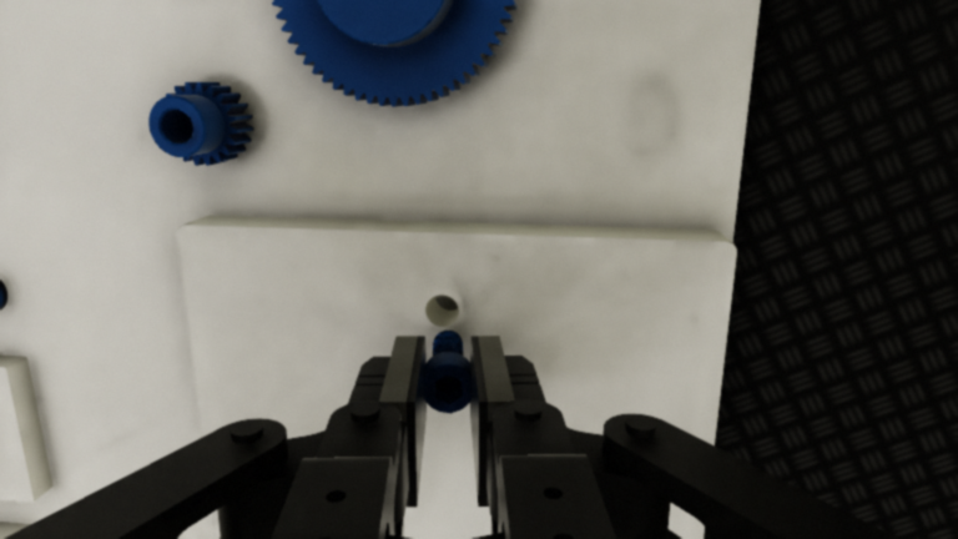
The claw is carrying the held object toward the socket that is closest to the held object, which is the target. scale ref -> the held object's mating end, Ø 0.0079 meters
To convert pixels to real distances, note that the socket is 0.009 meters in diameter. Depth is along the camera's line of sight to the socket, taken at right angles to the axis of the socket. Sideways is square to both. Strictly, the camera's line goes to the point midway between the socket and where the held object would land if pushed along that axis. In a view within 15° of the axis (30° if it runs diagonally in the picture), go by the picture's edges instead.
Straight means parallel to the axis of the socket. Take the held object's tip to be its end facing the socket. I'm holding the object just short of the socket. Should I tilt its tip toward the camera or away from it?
Toward the camera.

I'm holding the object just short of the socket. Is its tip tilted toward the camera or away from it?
Away from the camera.

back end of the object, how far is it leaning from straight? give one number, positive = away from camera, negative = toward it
-4.1°

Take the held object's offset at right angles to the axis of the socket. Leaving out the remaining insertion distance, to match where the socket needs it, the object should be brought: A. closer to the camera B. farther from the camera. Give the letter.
A

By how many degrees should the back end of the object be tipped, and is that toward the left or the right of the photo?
8.8°, toward the left.

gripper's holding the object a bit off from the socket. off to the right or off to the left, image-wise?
to the right

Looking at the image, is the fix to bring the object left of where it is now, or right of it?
The fix is to bring it left.

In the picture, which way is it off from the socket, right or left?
right
